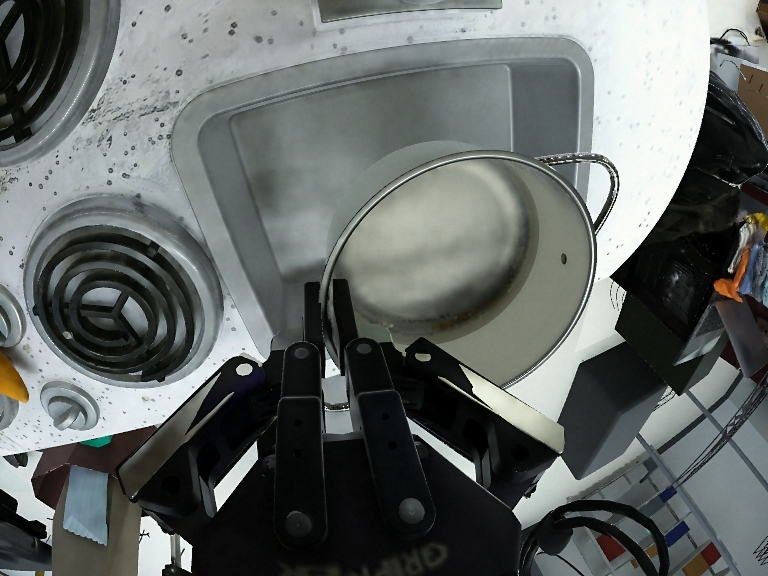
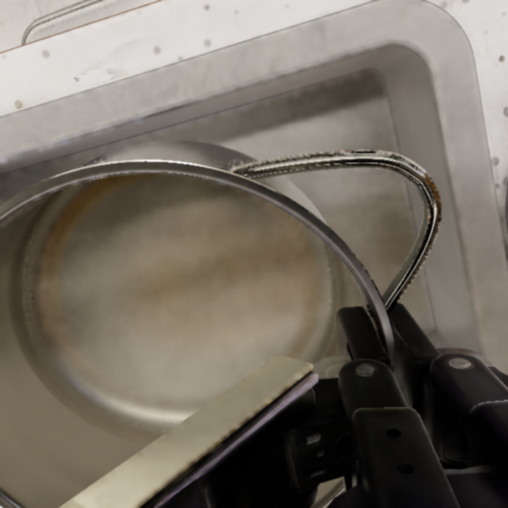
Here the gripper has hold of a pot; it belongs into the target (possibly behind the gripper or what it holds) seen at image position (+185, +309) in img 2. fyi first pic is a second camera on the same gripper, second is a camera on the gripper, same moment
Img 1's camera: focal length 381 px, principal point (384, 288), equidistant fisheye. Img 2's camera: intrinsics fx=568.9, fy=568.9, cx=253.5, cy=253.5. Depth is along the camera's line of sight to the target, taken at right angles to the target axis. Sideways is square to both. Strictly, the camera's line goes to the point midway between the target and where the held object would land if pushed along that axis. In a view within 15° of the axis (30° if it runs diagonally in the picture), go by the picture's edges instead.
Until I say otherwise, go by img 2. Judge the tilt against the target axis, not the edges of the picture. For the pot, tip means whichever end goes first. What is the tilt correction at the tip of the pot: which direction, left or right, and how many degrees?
Right, 7°
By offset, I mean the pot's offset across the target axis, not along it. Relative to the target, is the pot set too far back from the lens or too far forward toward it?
Too far forward toward the lens, 15.8 mm.
